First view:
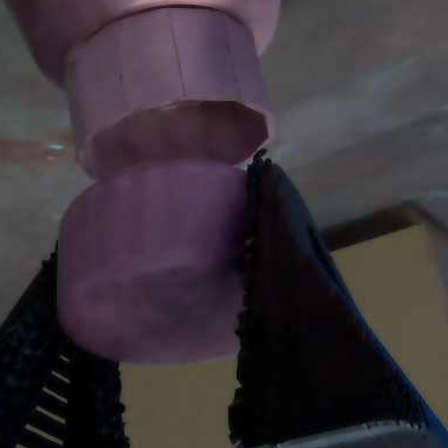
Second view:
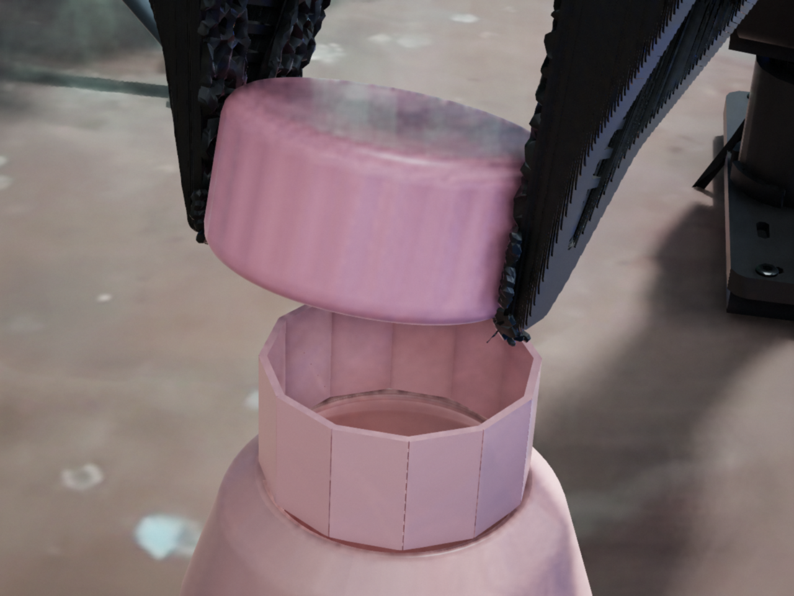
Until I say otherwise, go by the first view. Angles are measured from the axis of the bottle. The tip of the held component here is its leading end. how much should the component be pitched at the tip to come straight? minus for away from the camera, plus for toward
+14°
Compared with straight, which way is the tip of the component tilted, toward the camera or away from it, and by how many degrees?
Away from the camera, 14°
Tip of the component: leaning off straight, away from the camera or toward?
Away
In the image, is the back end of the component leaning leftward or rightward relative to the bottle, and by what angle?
Leftward, 4°
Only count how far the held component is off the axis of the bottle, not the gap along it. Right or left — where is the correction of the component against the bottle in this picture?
Right
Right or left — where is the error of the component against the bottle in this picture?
Left
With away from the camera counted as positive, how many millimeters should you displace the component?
-5.1 mm
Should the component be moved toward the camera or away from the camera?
toward the camera
